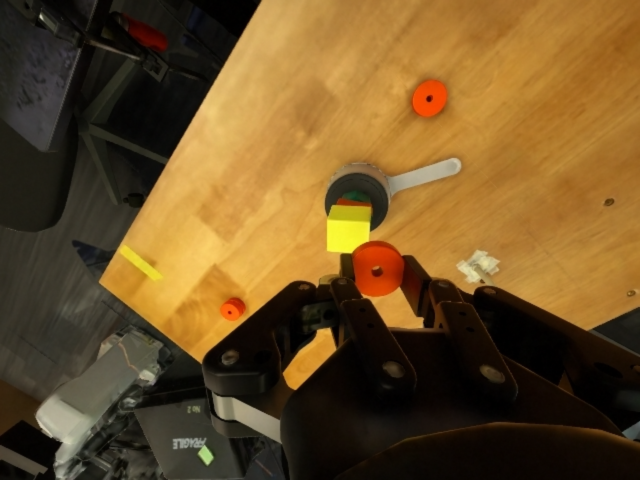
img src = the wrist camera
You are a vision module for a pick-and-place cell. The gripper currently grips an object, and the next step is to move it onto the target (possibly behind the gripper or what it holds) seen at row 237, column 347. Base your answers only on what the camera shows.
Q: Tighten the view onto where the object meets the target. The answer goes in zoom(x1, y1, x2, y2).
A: zoom(300, 180, 460, 340)
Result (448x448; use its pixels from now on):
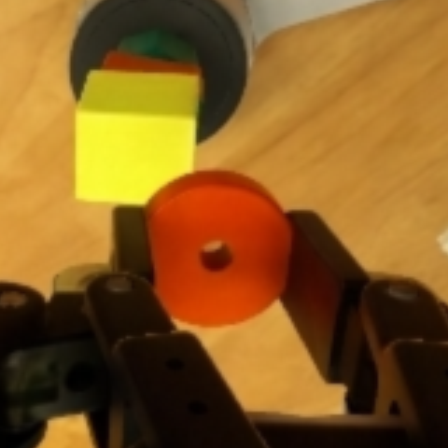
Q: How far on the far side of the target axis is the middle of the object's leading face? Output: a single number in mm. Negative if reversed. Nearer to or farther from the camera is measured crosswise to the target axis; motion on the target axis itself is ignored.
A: 3.6
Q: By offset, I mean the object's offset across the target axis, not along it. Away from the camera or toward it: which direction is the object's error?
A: Away from the camera.
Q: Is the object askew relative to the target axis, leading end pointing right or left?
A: Left
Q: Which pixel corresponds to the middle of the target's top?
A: [133, 160]
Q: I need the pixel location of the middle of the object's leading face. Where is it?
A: [208, 239]
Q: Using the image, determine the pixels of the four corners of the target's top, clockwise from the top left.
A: [75, 110], [197, 117], [190, 209], [74, 200]
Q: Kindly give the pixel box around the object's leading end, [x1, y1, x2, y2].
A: [132, 168, 286, 305]
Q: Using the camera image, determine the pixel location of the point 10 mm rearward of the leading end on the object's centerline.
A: [215, 258]
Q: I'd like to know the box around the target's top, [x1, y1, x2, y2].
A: [74, 110, 197, 209]
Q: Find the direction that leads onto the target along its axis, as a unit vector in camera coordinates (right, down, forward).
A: [0.18, -0.37, 0.91]
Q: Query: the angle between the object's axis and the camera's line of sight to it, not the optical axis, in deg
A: 27
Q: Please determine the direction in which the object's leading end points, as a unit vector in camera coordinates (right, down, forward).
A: [0.04, -0.35, 0.94]
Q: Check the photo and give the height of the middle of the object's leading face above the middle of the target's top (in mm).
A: 36.7
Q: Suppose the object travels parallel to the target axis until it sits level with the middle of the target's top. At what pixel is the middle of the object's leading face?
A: [207, 180]
